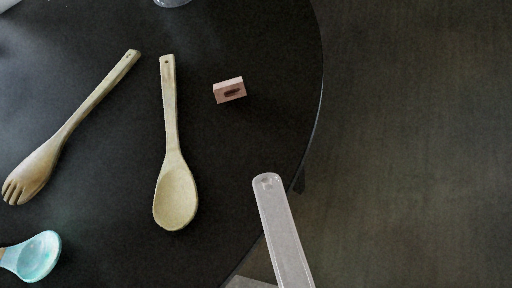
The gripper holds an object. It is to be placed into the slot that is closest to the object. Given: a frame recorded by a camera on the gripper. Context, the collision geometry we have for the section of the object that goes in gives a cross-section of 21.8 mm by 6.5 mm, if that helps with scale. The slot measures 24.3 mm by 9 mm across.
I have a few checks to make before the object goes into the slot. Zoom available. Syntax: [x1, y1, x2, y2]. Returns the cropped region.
[170, 40, 370, 240]
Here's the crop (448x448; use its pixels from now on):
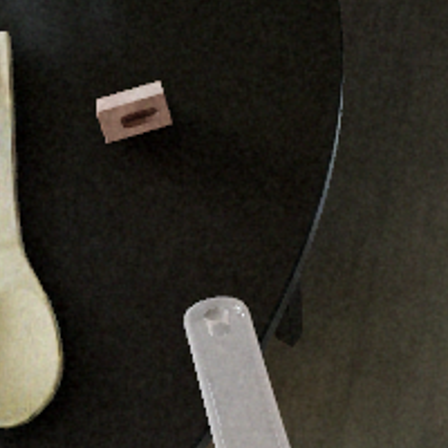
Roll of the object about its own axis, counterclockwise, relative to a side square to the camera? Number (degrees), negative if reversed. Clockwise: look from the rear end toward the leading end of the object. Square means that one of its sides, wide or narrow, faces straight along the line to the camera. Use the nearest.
-5
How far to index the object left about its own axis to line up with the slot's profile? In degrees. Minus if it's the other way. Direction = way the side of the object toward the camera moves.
5
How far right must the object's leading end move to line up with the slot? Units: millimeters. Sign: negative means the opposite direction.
-13
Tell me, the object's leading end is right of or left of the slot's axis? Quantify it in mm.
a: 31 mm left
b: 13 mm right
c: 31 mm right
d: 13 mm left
b
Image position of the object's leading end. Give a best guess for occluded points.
(212, 303)
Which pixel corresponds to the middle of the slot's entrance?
(139, 118)
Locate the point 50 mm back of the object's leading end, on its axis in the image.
(238, 391)
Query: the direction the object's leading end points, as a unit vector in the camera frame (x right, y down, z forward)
[-0.12, -0.43, 0.90]
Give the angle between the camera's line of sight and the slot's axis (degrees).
16°
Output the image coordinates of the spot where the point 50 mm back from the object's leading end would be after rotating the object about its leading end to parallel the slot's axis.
(235, 389)
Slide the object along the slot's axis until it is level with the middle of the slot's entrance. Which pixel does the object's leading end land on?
(160, 112)
